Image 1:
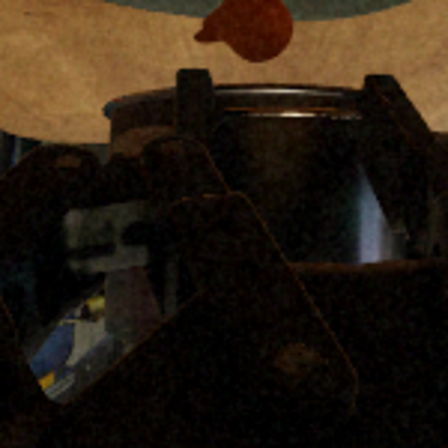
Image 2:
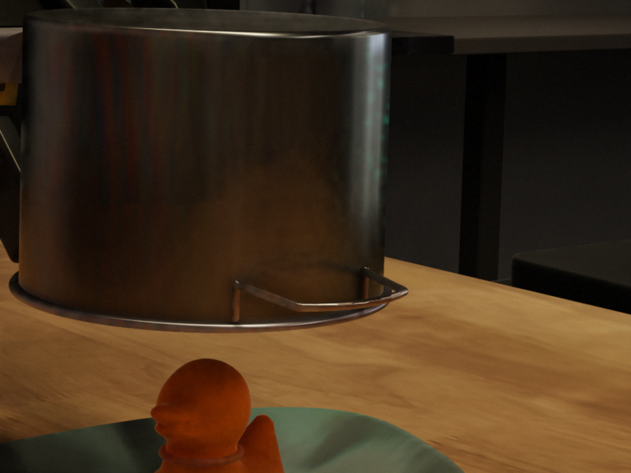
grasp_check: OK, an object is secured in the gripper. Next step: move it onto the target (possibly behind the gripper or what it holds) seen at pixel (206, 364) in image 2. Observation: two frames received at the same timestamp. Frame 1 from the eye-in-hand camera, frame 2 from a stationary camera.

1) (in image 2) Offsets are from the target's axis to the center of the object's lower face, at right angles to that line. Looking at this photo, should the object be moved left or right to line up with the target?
It should be moved right.
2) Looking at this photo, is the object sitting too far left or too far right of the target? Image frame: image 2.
It's sitting too far left.
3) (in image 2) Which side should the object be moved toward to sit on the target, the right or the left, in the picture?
right
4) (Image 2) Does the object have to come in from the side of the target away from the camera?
Yes
